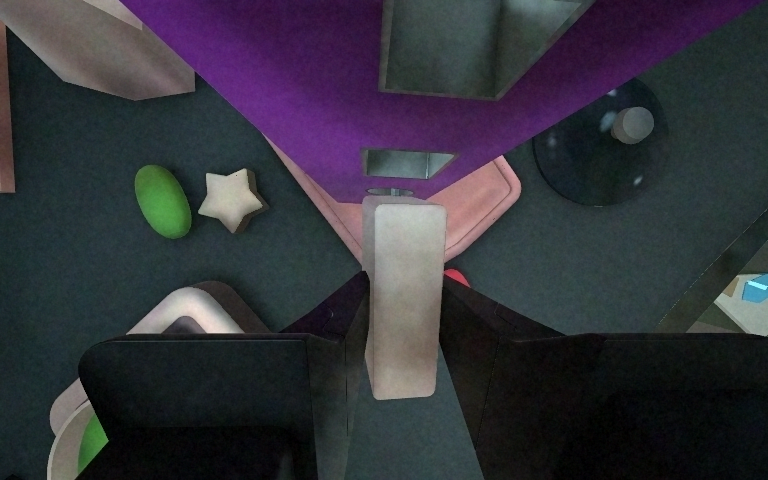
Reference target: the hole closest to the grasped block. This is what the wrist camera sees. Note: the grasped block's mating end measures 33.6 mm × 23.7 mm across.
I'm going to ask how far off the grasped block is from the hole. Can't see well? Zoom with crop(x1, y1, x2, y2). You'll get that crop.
crop(190, 50, 550, 410)
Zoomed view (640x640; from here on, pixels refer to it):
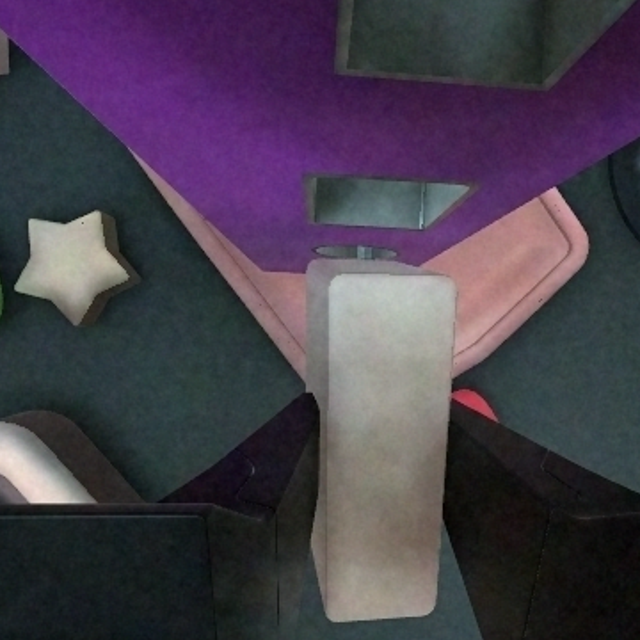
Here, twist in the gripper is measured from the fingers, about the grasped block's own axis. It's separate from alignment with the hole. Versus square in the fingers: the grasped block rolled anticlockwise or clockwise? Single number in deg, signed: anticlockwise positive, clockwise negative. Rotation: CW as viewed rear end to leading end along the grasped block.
-9
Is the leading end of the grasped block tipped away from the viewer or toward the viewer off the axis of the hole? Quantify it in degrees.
Toward, 12°
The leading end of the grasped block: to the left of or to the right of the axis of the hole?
Left
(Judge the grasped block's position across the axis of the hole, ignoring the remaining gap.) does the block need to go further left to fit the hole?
no
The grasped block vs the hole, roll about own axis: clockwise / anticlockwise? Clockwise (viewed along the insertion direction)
Clockwise
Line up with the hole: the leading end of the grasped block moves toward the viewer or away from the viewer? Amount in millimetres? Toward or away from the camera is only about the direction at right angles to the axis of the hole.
Toward, 2 mm
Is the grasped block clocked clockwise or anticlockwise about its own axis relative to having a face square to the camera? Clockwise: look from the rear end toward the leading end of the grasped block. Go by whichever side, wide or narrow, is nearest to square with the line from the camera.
Clockwise
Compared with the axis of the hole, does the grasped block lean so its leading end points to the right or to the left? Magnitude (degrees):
Left, 1°
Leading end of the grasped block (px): (372, 264)
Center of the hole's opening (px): (378, 207)
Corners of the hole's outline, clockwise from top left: (311, 175), (472, 185), (424, 229), (314, 223)
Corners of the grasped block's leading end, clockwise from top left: (307, 257), (400, 258), (459, 273), (331, 272)
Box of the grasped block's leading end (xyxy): [307, 257, 459, 273]
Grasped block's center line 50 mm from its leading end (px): (364, 486)
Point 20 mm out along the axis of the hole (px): (373, 309)
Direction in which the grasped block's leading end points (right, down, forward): [0.03, -0.97, -0.24]
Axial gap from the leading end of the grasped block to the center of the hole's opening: 11 mm
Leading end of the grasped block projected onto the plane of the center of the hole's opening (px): (375, 209)
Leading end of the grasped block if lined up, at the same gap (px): (376, 263)
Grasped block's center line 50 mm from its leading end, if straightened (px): (360, 509)
